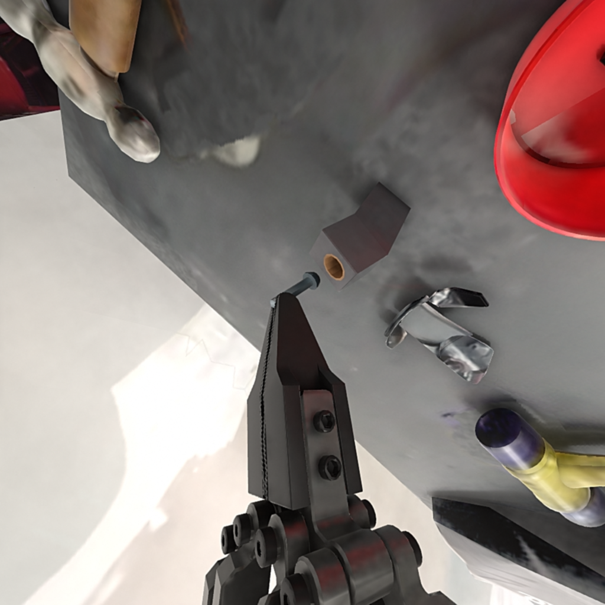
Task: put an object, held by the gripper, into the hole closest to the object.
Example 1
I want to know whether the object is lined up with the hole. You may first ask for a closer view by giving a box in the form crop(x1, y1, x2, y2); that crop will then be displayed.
crop(240, 220, 380, 360)
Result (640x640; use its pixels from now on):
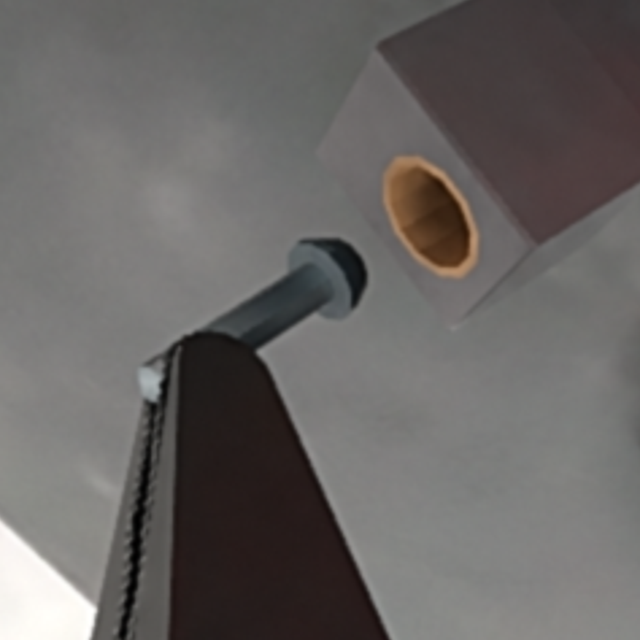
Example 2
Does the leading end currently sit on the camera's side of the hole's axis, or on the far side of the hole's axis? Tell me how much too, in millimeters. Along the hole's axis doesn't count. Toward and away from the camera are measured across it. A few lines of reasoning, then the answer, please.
Leading end at (348, 263), hole at (429, 217)
Gap along the axis ≈ 6.0 mm
Pushed straight in, it lands at (398, 234)
Its miss has a component of 34.7 px away from the camera
Scale that way ≈ 6.54 px/mm
Offset = 34.7 / 6.54 = 5.3 mm
Answer: 5.3 mm to the far side
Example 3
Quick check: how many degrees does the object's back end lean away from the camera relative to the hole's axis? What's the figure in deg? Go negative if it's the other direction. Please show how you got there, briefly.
Leading end at (348, 263)
20 mm back along its center line: (177, 373)
If it were straight, that would be at (161, 371)
The difference has a component of 11.0 px towards the camera
At about 4.57 px/mm, that's 11.0 / 4.57 = 2.4 mm
Its back end leans asin(2.4 / 20) = 7° that way, so its leading end points away from the camera
Answer: -7
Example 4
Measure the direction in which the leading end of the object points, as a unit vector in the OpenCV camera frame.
[0.69, -0.48, 0.54]
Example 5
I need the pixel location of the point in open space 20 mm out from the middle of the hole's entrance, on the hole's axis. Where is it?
(245, 324)
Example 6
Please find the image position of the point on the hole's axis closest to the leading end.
(377, 247)
